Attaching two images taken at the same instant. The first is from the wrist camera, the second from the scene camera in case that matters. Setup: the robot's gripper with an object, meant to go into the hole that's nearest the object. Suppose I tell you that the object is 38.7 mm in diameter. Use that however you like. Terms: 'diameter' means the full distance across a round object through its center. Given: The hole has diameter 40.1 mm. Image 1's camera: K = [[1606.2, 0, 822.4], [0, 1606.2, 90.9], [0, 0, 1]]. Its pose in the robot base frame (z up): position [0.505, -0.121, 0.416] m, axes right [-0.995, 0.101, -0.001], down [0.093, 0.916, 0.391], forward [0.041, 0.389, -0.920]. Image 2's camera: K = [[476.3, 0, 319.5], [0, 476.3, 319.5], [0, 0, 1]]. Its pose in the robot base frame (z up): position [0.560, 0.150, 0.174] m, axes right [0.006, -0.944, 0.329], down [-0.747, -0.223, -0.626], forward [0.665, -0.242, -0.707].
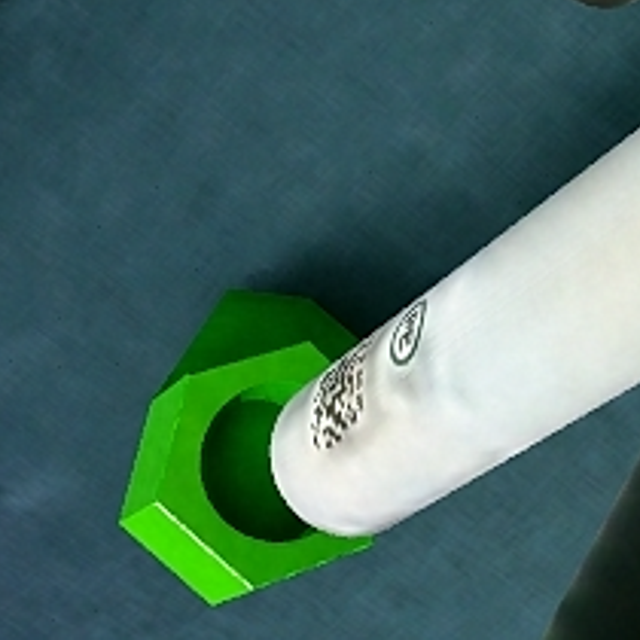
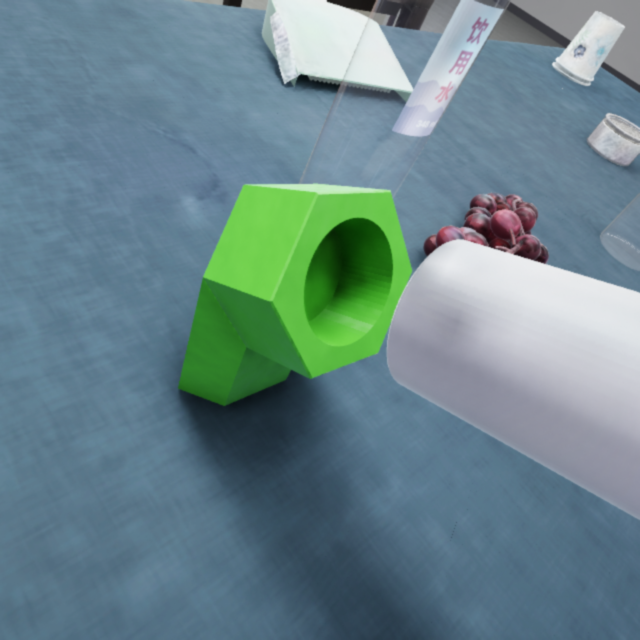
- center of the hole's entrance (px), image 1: (282, 460)
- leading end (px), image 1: (349, 455)
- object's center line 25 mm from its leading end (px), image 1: (396, 424)
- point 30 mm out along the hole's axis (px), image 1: (323, 438)
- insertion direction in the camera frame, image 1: [-0.57, 0.35, 0.74]
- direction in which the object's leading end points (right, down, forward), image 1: [-0.62, 0.43, 0.66]
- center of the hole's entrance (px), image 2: (352, 283)
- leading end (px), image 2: (434, 314)
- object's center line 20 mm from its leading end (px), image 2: (509, 346)
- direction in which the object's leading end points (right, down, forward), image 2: [-0.70, -0.37, 0.62]
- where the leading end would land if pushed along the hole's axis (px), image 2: (336, 286)
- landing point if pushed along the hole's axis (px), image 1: (301, 479)
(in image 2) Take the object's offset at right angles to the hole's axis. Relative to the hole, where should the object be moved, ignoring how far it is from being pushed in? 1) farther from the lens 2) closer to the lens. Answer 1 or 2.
1
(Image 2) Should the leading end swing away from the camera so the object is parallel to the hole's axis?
yes
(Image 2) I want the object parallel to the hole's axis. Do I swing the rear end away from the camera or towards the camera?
towards
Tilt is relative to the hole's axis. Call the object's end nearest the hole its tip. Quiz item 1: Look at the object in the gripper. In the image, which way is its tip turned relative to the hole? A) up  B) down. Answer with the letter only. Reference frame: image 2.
A
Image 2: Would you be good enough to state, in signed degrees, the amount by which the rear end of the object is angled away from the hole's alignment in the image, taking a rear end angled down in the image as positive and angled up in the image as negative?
+7°
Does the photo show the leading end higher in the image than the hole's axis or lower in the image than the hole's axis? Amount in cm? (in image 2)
0.2 cm lower
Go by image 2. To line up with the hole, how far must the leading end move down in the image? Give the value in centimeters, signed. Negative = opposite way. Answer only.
-0.2
